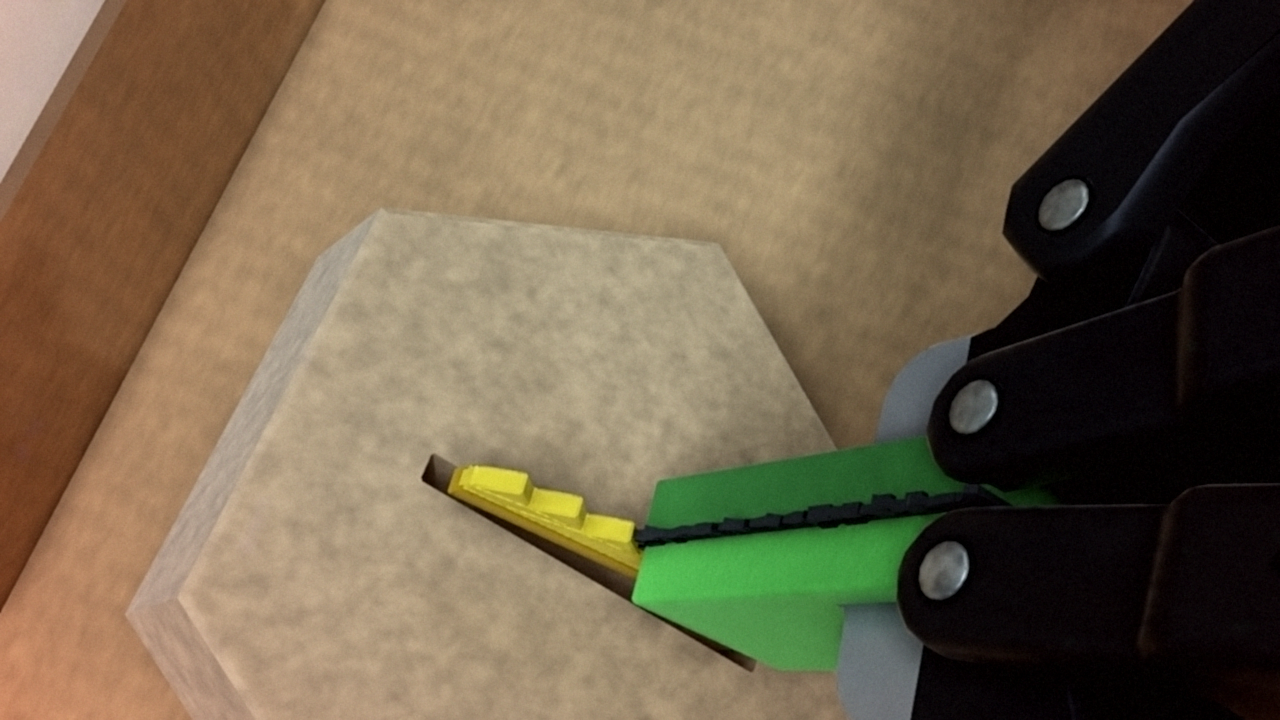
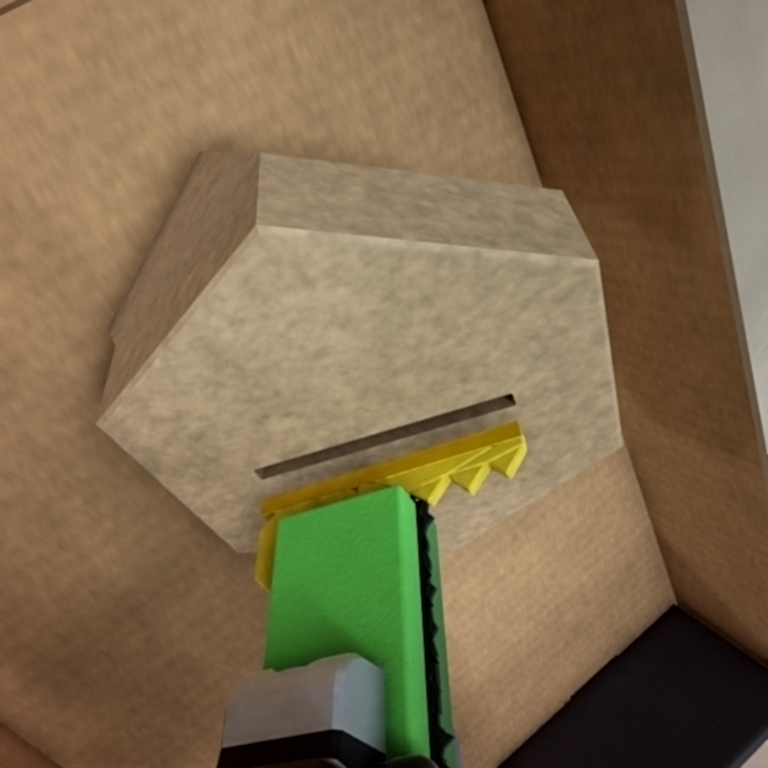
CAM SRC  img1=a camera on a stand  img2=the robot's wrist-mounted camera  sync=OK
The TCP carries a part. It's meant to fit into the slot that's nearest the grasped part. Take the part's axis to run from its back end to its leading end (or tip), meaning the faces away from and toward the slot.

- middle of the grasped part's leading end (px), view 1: (630, 564)
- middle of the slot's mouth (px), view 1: (601, 569)
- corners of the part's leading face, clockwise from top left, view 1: (454, 467), (787, 625), (782, 649), (445, 493)
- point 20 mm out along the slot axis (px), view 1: (703, 548)
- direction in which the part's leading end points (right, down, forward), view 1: [-0.60, 0.18, 0.78]
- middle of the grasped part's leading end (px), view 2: (385, 466)
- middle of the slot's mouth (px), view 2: (381, 438)
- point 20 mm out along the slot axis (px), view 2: (392, 533)
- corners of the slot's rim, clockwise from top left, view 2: (252, 470), (512, 392), (516, 405), (261, 480)
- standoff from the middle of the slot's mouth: 7 mm
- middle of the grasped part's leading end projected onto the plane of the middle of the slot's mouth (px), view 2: (381, 436)
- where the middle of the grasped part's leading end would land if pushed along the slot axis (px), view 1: (598, 571)

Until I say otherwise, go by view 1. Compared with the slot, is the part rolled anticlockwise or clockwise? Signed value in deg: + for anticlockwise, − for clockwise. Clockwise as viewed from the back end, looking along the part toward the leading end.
6

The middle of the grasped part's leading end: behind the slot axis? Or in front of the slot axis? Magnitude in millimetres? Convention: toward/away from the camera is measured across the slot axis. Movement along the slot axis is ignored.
0 mm

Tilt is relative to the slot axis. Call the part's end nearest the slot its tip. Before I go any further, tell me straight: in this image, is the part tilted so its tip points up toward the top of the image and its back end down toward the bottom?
Yes

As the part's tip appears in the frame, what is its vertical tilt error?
Tip tilted up

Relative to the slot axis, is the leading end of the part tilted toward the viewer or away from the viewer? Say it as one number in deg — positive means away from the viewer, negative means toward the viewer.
-2
